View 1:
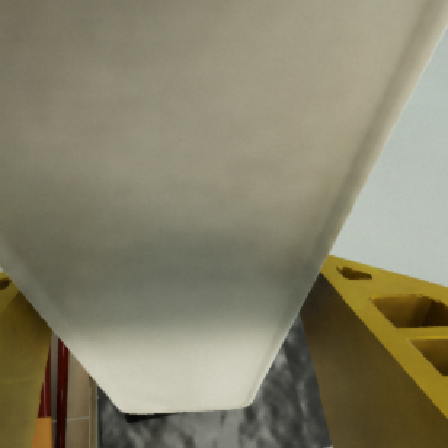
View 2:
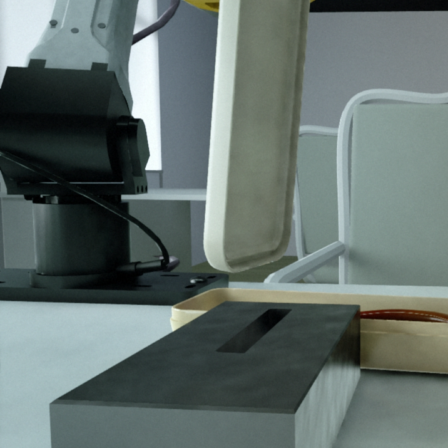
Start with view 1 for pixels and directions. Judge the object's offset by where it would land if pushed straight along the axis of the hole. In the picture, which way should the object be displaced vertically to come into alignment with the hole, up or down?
Up

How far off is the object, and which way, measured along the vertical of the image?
3 mm toward the bottom

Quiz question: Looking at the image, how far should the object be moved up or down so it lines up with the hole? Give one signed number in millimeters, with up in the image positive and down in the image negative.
+3 mm

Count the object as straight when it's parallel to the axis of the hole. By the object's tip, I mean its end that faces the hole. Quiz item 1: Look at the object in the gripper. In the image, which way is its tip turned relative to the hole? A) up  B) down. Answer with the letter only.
B

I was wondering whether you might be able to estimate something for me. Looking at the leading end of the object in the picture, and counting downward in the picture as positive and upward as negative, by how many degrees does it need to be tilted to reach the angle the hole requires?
-5°

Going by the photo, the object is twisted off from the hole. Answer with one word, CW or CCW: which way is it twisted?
CW
